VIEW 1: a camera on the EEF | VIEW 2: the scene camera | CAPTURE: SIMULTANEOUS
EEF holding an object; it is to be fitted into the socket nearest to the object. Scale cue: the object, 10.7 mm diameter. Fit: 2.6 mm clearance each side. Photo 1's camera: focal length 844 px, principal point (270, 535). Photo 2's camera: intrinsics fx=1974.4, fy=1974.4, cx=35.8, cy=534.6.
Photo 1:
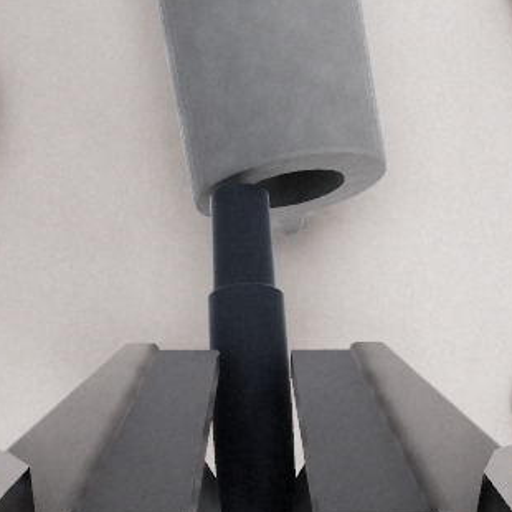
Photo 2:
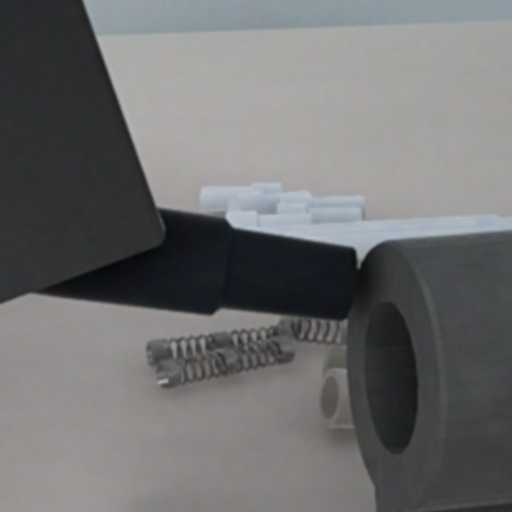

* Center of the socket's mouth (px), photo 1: (290, 190)
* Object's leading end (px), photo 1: (239, 198)
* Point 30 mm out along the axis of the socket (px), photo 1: (325, 396)
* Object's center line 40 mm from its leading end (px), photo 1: (256, 491)
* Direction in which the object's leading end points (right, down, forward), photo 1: [-0.06, -0.99, 0.09]
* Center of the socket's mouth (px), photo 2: (390, 377)
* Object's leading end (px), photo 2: (346, 284)
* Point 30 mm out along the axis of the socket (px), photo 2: (107, 403)
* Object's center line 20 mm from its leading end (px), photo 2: (161, 258)
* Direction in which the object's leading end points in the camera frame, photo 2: [0.99, 0.12, 0.11]
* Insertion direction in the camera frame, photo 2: [0.98, -0.10, 0.16]
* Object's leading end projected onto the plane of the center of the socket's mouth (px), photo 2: (366, 282)
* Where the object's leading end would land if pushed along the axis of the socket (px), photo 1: (236, 181)
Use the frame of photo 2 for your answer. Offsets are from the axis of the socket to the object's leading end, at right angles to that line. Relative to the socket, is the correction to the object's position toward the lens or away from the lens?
Toward the lens
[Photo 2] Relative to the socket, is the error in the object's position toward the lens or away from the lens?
Away from the lens
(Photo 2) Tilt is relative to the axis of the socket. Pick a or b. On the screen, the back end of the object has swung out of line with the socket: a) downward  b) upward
b
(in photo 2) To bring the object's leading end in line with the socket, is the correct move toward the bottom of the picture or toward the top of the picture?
Down
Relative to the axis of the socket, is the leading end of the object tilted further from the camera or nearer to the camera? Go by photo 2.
Nearer
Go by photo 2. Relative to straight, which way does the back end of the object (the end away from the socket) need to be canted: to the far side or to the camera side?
Camera side
